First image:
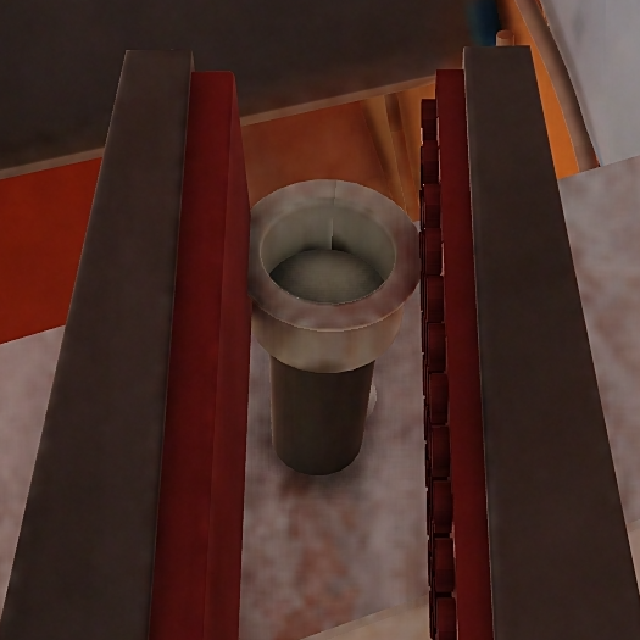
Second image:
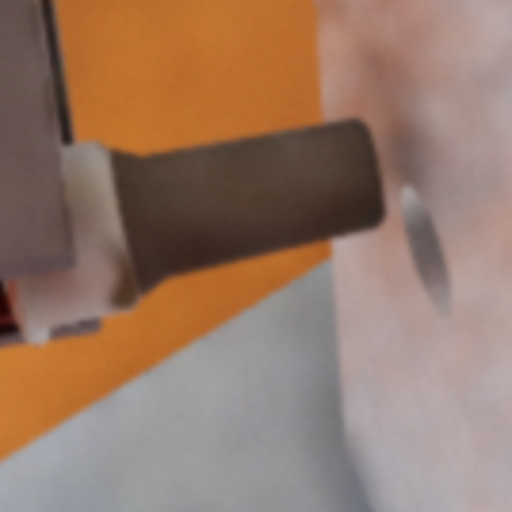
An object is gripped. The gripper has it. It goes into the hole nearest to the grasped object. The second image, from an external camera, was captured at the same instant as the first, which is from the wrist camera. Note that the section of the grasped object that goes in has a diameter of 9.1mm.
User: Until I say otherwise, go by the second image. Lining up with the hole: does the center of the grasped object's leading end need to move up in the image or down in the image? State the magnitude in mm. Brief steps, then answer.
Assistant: Leading end at [375, 171], hole at [426, 252]
Gap along the axis ≈ 1.6 mm
Pushed straight in, it lands at [396, 165]
Its miss has a component of 92.1 px up in the image
Scale that way ≈ 13.63 px/mm
Offset = 92.1 / 13.63 = 6.8 mm
Answer: 6.8 mm down
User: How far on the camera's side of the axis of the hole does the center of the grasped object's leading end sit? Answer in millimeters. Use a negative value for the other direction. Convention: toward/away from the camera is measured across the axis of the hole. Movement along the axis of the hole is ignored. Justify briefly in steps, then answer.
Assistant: The second image: leading end at [375, 171], hole at [426, 252]
The first image: leading end at [316, 440], hole at [322, 396]
Let g be the gap along the axis, d the offset away from the second image's camera, and s the offset downward in the second image
s ≈ -6.8 mm
In the second image it looks 1.8 mm out along the axis: 0.98 g + 0.22 d + 0.01 s = 1.8
In the first image it looks -0.8 mm across the axis (right is positive): 0.96 d + 0.28 s = -0.8
Solving: g = 1.6 mm, d = 1.2 mm
Answer: -1.2
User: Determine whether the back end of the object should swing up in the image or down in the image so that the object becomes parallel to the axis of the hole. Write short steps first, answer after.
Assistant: Leading end at [375, 171]
20 mm back along its center line: [109, 227]
If it were straight, that would be at [115, 253]
The difference has a component of 28.3 px up in the image
At about 13.81 px/mm, that's 28.3 / 13.81 = 2.0 mm
Its back end leans asin(2.0 / 20) = 6° that way, so its leading end points down in the image
Answer: Down
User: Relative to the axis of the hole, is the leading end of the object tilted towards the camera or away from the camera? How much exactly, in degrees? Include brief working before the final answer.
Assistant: If it were straight, the object would be seen about 78° from end-on
It's seen about 84° from end-on
Its back end leans 84 - 78 = 6° away from the camera, so its leading end points towards the camera
Answer: 6 degrees towards
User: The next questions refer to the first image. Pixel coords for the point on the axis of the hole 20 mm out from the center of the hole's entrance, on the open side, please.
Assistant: [312, 241]
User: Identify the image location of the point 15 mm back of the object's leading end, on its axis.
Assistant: [322, 342]
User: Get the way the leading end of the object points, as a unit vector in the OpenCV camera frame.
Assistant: [-0.04, 0.61, 0.79]
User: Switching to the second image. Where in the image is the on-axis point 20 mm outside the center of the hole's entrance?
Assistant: [167, 335]
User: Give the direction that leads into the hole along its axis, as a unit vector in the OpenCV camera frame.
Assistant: [0.95, -0.31, 0.10]
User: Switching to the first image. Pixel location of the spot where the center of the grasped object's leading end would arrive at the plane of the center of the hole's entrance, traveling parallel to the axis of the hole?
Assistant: [317, 452]
